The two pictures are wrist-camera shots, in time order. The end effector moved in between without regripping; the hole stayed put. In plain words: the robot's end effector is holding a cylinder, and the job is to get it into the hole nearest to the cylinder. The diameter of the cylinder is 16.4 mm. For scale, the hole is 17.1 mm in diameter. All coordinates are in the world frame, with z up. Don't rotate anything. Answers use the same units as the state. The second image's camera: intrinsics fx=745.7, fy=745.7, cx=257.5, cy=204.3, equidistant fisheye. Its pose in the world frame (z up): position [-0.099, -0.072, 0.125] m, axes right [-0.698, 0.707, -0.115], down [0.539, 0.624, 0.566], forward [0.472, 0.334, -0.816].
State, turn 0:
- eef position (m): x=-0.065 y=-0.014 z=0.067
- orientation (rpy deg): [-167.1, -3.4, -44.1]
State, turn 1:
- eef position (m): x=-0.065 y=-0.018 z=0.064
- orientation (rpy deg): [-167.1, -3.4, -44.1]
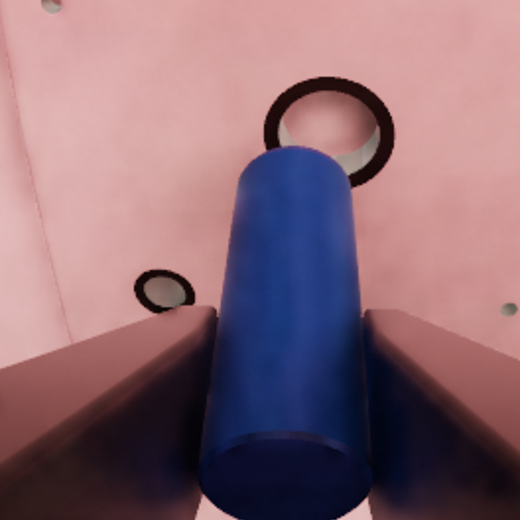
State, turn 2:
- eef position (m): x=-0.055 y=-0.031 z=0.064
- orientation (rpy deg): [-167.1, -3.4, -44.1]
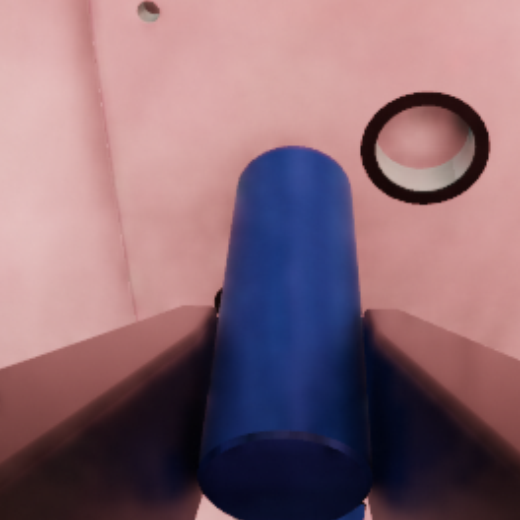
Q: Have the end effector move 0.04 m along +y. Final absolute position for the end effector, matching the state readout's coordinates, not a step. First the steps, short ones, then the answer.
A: Now at x=-0.055 y=-0.031 z=0.064
Move by x=0.000 y=0.040 z=0.000
x: -0.055 + 0.000 = -0.055
y: -0.031 + 0.040 = 0.009
z: 0.064 + 0.000 = 0.064
Answer: x=-0.055 y=0.009 z=0.064
